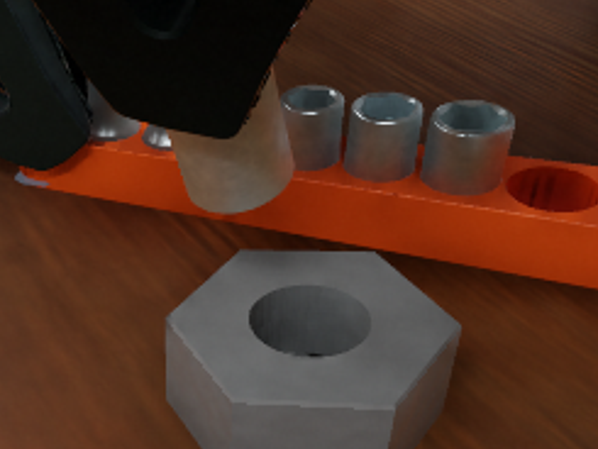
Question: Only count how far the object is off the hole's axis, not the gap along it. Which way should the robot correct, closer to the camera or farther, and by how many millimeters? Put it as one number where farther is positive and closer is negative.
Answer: -4.3 mm
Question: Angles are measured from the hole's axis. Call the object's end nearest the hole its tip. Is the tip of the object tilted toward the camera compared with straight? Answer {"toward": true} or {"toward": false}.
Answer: {"toward": false}
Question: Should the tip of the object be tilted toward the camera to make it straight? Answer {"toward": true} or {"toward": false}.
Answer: {"toward": true}
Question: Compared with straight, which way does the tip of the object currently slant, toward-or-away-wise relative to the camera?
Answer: Away from the camera
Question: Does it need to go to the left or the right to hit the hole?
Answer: right
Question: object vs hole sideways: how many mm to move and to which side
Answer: 10.2 mm, right
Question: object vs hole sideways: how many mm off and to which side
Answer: 10.2 mm, left
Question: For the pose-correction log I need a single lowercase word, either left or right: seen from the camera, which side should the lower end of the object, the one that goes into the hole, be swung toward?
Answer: left
